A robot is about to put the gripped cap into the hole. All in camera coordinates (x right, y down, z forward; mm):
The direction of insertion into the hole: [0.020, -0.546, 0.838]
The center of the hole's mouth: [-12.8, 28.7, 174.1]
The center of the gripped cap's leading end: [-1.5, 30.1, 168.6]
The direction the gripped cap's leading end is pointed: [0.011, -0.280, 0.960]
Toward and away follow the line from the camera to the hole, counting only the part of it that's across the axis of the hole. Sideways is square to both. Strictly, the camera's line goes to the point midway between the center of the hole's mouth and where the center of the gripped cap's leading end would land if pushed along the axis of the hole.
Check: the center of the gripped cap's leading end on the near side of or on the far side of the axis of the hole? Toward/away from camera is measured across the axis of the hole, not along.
Near side
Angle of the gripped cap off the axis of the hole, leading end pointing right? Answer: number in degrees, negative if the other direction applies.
1
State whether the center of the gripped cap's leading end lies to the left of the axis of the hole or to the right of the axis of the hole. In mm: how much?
11.2 mm right
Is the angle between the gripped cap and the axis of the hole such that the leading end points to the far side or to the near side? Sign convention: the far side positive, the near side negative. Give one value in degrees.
17
